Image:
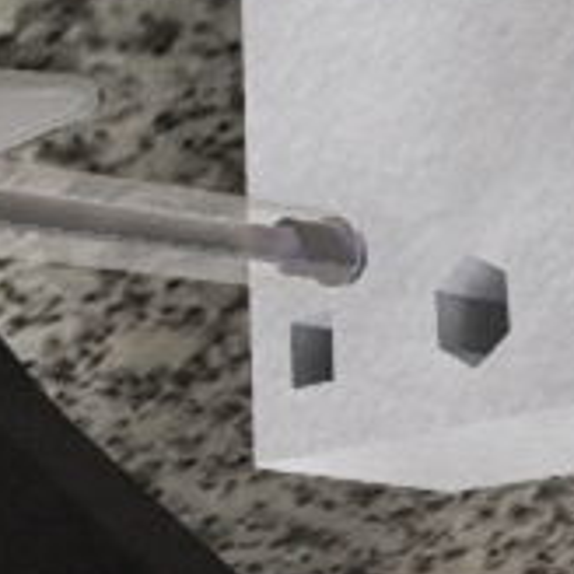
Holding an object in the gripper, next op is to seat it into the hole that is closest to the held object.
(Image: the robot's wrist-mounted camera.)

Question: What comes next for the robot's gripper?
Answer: Tilt the object's tail end 9.7 deg away from the viewer, pivoting on its leading end. Move the object 3 mm toward the bottom of the picture and 3 mm toward the viewer. Then guide it straight in.

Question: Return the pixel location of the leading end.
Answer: [345, 253]

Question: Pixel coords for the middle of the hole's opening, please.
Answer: [471, 310]

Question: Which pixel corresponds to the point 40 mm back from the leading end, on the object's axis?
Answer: [21, 210]

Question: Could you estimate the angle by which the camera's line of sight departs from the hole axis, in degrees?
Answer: 49.0 deg

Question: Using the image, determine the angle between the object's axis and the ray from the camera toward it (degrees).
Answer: 42.7 deg

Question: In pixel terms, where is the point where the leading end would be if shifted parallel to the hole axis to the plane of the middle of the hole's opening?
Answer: [456, 274]

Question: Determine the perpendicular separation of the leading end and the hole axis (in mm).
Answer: 4 mm
